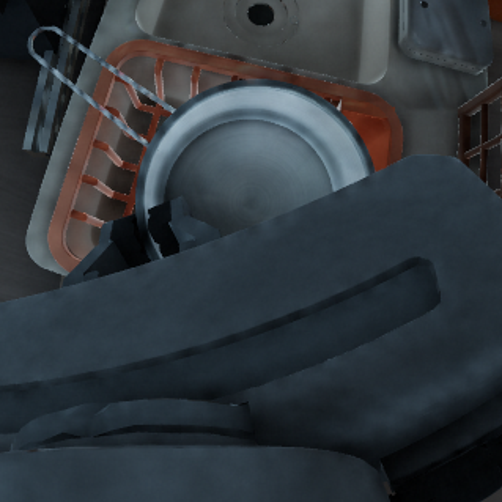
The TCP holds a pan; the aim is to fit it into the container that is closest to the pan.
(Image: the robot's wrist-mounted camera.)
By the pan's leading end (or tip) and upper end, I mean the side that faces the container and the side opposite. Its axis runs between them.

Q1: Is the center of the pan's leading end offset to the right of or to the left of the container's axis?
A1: right
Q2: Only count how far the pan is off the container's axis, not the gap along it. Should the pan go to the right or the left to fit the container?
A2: It should go to the left.
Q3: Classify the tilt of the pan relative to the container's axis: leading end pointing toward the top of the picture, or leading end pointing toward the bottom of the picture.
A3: up
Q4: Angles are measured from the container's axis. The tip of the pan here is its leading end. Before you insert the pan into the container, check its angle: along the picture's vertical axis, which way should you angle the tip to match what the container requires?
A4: Down
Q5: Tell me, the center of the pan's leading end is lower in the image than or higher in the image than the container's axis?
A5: lower
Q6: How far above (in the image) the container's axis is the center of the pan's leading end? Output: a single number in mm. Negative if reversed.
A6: -10.7
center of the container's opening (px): [238, 182]
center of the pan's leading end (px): [251, 202]
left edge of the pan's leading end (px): [154, 202]
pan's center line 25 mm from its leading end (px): [261, 198]
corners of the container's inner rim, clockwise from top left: [122, 45], [394, 107], [364, 322], [55, 253]
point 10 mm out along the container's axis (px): [240, 178]
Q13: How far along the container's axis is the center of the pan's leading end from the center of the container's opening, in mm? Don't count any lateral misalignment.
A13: Can't tell exactly when looking along the axis: roughly 0 to 22 mm. A side view would settle it.
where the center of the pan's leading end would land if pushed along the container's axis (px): [249, 204]
